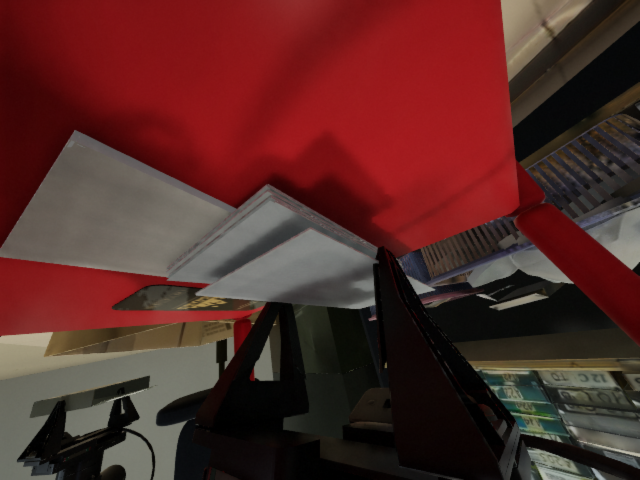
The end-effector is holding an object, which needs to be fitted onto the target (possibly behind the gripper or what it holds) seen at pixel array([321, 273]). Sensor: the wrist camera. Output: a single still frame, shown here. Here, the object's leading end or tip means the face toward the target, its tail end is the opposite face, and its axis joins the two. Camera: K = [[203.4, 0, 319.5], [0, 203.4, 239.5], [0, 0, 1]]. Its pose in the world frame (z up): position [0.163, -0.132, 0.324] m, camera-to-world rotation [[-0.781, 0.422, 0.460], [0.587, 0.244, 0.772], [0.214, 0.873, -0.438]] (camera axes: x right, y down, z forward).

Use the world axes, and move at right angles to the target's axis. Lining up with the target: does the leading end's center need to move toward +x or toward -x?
+x
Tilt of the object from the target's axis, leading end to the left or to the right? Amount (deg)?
right, 4.6°
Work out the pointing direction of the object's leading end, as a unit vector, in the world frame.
[-0.05, 0.07, -1.00]
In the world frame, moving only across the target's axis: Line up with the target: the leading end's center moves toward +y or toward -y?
-y
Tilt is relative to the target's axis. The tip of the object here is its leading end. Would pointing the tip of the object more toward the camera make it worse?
No
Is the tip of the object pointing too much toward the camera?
No
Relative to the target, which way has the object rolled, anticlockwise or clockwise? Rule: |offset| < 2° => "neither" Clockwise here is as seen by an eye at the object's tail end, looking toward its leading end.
anticlockwise
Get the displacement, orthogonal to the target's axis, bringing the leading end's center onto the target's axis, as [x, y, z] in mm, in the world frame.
[14.1, -9.7, 0.0]
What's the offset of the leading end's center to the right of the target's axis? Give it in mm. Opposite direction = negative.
17.1
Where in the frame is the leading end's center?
[348, 290]
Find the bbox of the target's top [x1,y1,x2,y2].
[164, 201, 404, 294]
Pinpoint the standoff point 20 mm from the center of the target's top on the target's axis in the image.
[327, 299]
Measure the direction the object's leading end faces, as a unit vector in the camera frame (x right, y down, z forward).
[-0.13, -0.88, 0.46]
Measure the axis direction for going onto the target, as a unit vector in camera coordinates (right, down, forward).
[-0.21, -0.87, 0.44]
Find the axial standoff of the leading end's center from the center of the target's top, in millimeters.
17.4 mm
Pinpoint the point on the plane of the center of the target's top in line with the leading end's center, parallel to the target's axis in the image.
[342, 268]
